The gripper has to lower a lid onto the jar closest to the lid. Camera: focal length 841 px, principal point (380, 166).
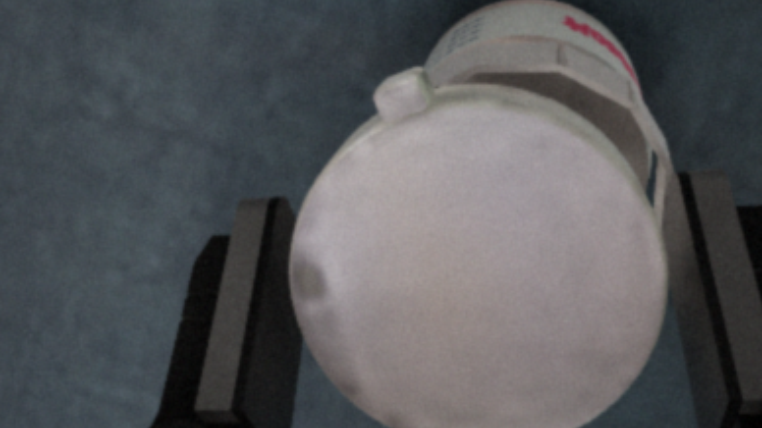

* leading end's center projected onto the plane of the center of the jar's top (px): (484, 198)
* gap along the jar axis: 17.3 mm
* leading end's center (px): (476, 252)
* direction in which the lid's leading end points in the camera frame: [0.15, -0.27, 0.95]
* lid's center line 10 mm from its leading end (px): (473, 278)
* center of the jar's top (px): (517, 202)
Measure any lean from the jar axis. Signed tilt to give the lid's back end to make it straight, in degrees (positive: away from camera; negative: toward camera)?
+11°
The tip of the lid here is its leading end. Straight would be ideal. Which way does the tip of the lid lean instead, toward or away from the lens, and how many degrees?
Away from the lens, 11°
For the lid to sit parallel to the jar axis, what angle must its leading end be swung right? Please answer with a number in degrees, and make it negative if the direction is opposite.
1
